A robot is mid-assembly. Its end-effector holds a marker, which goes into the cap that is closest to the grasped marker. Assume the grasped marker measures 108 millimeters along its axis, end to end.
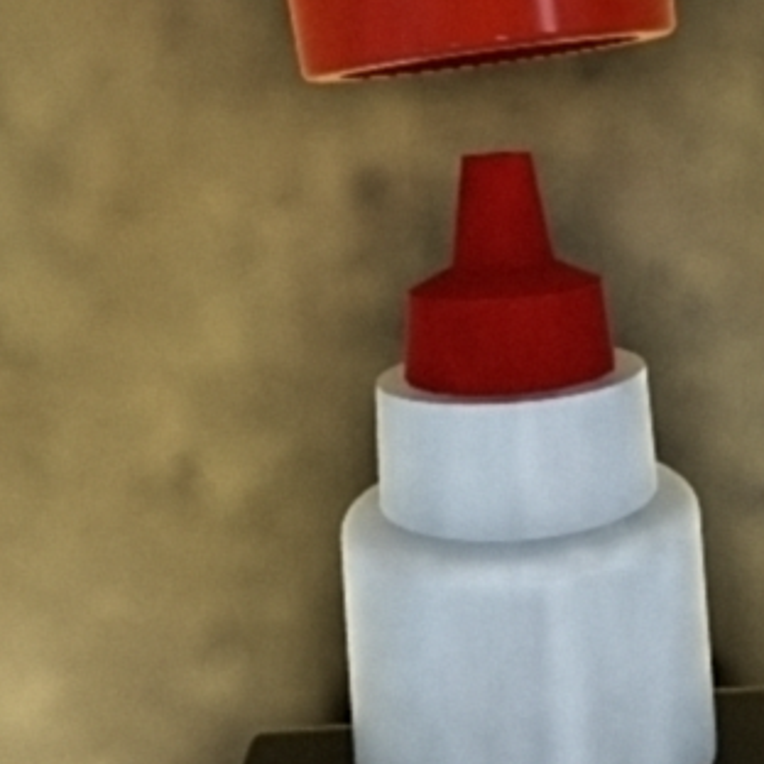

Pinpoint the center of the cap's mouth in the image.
(490, 57)
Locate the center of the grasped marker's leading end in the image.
(496, 153)
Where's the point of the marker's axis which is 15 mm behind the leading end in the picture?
(518, 477)
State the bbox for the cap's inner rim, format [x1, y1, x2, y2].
[339, 35, 640, 78]
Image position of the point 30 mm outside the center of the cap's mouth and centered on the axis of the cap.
(579, 716)
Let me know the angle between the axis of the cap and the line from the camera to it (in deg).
88
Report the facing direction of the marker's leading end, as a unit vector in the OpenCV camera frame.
[-0.07, -1.00, -0.02]
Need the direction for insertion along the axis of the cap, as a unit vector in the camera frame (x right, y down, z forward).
[-0.13, -0.99, -0.04]
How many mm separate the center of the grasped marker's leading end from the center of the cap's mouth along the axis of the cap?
4.3 mm
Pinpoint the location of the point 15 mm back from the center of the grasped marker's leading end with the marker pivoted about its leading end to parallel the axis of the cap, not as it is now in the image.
(539, 473)
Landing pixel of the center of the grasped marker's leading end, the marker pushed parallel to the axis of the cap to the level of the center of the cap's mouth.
(483, 60)
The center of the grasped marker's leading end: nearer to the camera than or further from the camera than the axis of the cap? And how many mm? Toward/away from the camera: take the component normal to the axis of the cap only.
Unclear from this view: somewhere between 4.0 mm nearer and 7.0 mm further. I'd look again from closer, or from another side.
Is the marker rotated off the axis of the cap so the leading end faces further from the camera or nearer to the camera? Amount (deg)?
1 degree further
